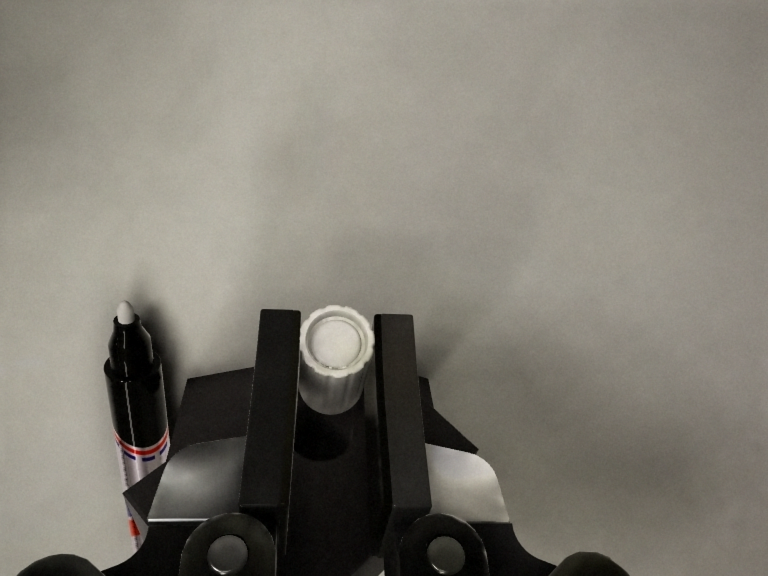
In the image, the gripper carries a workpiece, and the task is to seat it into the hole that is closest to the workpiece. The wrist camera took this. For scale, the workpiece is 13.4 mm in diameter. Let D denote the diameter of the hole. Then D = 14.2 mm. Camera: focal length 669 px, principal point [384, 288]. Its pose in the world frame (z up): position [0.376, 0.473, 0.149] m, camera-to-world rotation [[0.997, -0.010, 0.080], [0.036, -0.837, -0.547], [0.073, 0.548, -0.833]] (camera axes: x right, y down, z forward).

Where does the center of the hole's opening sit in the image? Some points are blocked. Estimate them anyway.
[320, 430]
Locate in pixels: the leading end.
[330, 382]
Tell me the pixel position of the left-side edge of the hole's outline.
[287, 426]
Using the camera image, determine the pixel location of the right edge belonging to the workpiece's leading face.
[363, 386]
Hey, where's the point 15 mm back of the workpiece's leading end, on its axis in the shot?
[333, 361]
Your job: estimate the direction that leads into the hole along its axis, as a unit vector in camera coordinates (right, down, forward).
[-0.13, 0.63, 0.77]
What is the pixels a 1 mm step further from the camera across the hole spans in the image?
4.2
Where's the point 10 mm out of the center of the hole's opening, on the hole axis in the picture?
[322, 407]
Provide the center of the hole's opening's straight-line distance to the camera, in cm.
14.8 cm
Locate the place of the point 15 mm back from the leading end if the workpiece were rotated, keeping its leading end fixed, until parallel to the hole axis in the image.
[336, 341]
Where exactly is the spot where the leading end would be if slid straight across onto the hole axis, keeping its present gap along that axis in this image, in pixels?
[323, 402]
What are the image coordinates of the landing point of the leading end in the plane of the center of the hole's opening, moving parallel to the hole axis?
[327, 411]
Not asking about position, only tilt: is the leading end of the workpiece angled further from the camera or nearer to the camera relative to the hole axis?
Further
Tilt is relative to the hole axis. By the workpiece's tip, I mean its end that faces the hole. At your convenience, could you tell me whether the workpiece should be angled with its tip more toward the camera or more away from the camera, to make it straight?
Toward
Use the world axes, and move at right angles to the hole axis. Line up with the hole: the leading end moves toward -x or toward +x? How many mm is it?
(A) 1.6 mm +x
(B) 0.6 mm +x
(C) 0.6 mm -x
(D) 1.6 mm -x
D
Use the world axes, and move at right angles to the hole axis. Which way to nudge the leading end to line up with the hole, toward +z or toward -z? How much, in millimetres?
4.4 mm +z
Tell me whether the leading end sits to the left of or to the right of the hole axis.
Right
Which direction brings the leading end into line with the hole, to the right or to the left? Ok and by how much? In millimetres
1.1 mm left
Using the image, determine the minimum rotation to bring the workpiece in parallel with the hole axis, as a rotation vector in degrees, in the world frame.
[-16, 2, -1]
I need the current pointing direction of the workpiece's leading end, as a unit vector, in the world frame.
[-0.04, -0.83, -0.55]
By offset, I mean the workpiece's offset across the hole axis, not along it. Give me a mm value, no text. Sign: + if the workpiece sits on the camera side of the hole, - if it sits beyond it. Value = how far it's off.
-4.7
